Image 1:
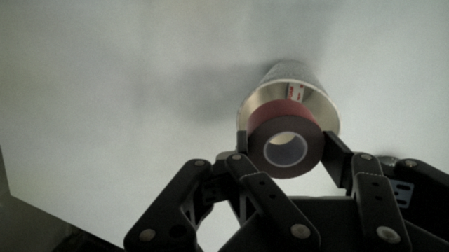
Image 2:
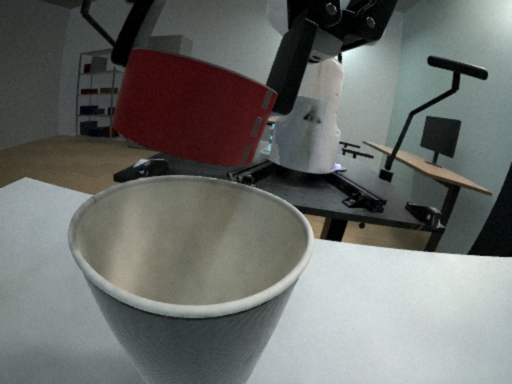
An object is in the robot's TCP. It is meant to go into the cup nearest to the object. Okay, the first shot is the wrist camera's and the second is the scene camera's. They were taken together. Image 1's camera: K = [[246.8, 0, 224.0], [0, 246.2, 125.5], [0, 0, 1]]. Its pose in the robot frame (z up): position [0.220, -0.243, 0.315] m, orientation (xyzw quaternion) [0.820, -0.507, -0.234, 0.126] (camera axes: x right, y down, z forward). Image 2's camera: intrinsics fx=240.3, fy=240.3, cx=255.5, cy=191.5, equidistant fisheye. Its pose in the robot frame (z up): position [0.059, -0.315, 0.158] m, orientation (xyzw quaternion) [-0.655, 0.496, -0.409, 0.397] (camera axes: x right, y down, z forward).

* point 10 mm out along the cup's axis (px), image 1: [285, 133]
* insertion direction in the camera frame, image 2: [-0.14, 0.93, 0.35]
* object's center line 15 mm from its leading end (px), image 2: [196, 97]
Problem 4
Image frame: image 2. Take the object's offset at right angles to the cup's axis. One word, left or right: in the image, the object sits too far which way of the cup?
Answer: left
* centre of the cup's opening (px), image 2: [191, 215]
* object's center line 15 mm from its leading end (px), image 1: [283, 141]
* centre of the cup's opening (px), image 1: [286, 127]
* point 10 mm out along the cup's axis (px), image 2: [192, 189]
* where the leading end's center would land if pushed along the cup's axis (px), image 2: [180, 203]
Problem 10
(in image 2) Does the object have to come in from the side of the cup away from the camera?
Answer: Yes
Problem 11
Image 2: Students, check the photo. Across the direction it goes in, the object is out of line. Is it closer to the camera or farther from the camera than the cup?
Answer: Farther
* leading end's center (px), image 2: [183, 137]
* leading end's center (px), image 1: [280, 130]
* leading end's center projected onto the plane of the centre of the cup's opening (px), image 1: [282, 116]
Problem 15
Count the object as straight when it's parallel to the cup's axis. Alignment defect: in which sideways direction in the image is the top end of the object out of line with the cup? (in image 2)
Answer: Right
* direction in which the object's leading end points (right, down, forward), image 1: [0.05, -0.50, 0.86]
